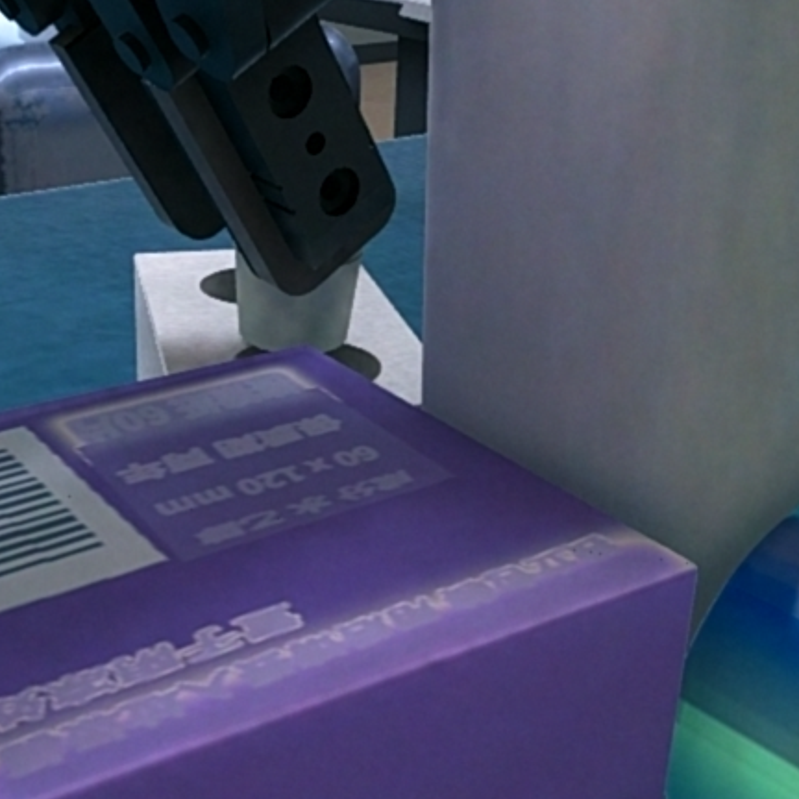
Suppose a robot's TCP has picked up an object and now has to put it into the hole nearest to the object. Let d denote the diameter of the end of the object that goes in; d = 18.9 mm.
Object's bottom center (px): [292, 333]
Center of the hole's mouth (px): [305, 365]
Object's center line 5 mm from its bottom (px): [294, 303]
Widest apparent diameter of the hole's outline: 152 px
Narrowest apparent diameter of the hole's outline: 56 px
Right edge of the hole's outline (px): [381, 366]
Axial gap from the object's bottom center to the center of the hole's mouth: 2.8 mm
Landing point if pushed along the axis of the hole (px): [292, 350]

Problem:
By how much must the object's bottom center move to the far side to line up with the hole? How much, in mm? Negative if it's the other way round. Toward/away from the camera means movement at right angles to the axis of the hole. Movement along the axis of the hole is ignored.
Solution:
-5.9

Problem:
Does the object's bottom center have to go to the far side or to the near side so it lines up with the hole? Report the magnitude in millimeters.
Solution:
5.9 mm to the near side

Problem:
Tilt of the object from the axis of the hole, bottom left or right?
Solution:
Left

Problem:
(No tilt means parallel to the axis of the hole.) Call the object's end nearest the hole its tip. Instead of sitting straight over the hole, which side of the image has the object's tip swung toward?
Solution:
Left

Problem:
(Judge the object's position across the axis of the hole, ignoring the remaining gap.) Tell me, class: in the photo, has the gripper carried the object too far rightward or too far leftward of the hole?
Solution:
It has carried it too far leftward.

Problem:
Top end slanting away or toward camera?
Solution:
toward
